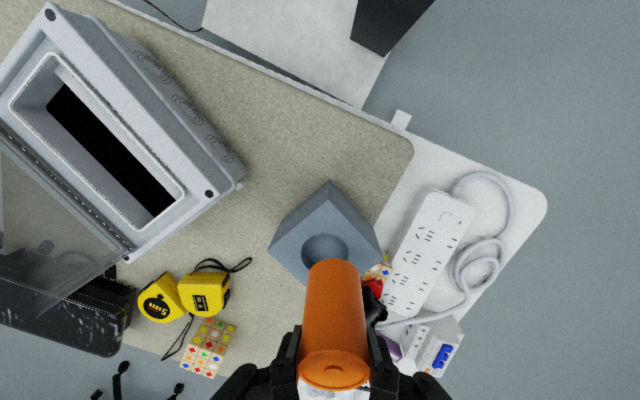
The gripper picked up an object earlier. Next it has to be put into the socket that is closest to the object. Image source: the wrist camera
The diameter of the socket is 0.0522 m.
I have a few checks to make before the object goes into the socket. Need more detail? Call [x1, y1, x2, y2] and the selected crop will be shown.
[200, 190, 410, 400]
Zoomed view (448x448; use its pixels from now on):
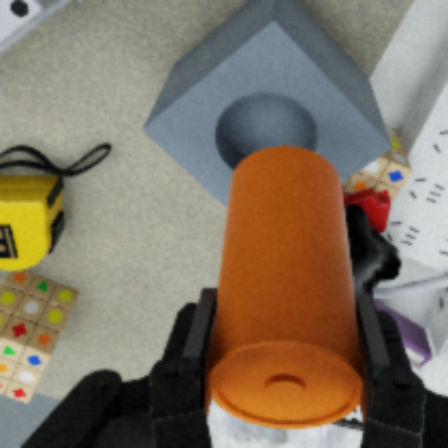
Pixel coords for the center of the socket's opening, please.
(266, 138)
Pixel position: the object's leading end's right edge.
(341, 189)
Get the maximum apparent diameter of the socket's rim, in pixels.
103 px
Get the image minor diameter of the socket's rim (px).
88 px
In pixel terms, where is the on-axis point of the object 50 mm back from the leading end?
(285, 293)
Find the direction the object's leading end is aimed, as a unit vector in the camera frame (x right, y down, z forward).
[0.05, -0.48, 0.88]
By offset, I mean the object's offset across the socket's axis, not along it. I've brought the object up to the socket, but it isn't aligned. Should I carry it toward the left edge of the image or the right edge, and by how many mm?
The left edge, 10 mm
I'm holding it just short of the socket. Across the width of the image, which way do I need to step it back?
To the left.
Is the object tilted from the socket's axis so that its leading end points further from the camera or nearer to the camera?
nearer
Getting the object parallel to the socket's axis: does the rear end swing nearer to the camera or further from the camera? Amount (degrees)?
nearer, 9°
